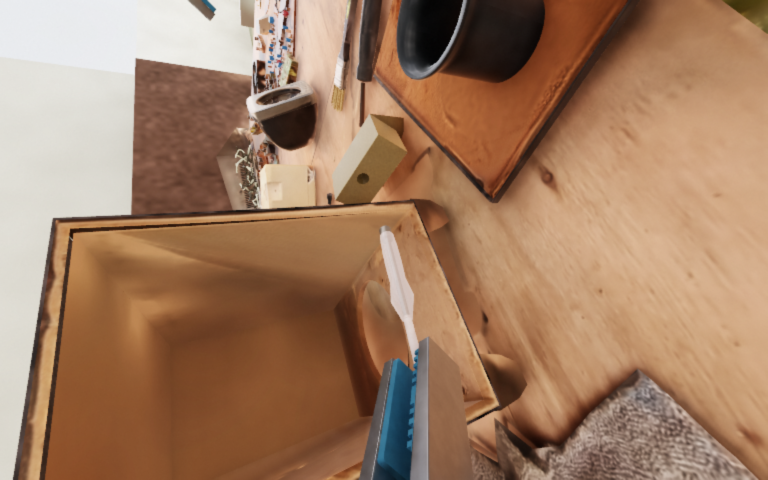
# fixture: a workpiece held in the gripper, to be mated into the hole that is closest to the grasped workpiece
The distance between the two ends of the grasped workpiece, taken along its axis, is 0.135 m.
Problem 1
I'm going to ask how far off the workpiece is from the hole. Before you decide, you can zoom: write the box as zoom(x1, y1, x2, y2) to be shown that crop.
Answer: zoom(290, 150, 430, 290)
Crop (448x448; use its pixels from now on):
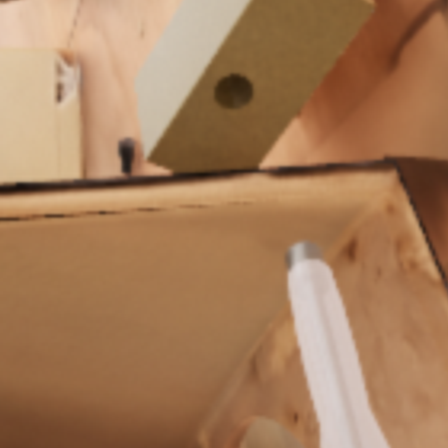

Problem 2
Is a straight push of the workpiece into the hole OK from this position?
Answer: No. Move the workpiece 5.8 mm left. Then slide it straight in.
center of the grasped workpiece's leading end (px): (303, 255)
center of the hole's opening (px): (233, 92)
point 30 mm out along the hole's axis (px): (249, 152)
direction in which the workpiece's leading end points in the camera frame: [-0.16, -0.65, 0.74]
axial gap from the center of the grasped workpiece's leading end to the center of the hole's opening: 74.0 mm
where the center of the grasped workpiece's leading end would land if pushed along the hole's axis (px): (253, 87)
